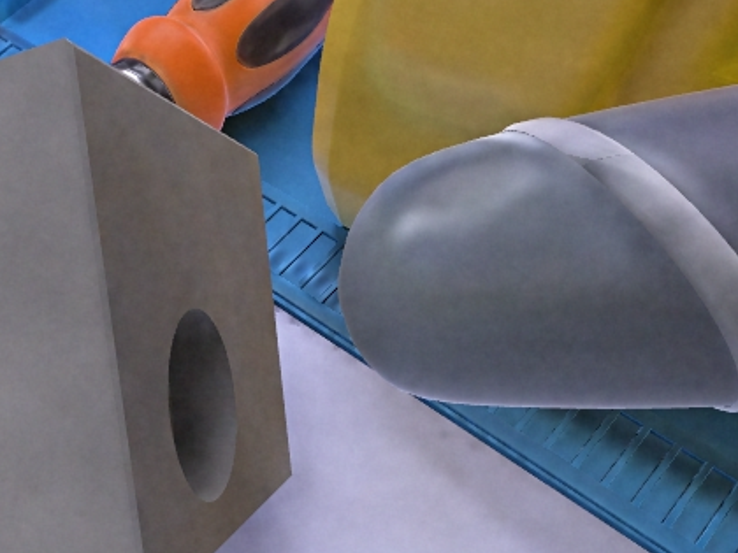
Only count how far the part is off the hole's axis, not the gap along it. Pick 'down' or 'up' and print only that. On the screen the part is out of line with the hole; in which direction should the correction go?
down
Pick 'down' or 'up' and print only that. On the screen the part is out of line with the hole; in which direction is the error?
up
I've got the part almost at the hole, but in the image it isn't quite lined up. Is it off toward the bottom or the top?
top
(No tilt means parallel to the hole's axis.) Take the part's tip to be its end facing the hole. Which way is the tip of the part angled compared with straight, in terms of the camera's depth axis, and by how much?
Away from the camera, 8°
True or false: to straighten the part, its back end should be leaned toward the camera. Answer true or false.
false
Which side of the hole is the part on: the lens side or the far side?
the lens side
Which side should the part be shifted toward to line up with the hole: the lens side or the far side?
the far side
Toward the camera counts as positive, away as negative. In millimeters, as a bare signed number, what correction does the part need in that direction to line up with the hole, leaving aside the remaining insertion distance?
-11.5
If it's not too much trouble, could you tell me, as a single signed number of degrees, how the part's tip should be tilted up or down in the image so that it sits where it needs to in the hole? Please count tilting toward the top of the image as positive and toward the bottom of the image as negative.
-3°
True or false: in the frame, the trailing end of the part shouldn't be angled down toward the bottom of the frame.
True
